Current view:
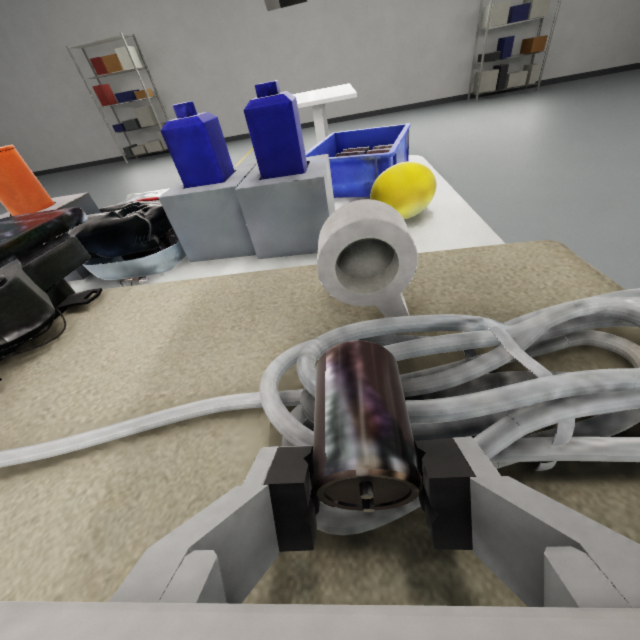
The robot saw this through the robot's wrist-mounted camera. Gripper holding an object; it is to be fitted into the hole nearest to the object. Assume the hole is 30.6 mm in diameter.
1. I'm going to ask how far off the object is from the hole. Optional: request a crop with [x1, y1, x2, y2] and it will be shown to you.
[150, 190, 510, 550]
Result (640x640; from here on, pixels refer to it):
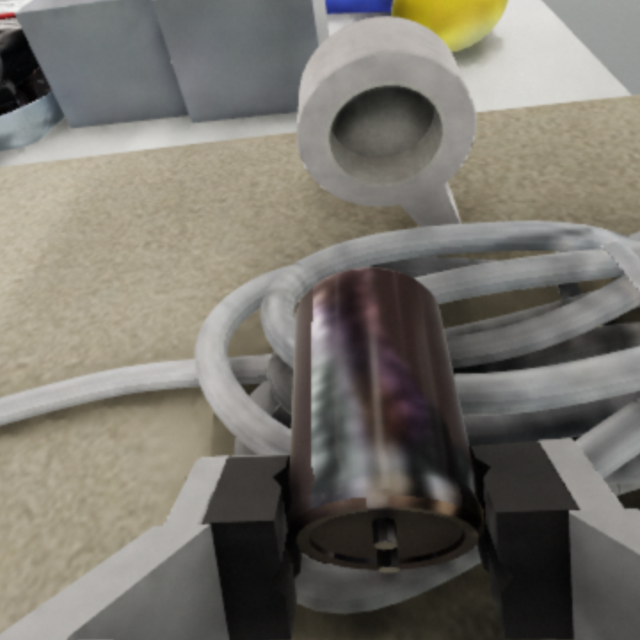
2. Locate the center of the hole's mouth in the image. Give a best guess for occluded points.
(385, 138)
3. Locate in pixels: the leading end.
(366, 311)
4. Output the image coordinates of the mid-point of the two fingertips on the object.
(381, 483)
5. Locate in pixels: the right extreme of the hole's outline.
(442, 129)
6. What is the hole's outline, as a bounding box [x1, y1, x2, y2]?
[329, 85, 442, 183]
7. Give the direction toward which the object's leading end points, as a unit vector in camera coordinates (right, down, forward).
[0.02, -0.67, 0.74]
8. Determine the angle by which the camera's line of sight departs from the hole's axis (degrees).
32
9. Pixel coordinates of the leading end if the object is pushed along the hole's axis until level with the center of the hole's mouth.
(352, 150)
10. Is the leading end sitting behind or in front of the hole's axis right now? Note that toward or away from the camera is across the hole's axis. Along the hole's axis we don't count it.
behind
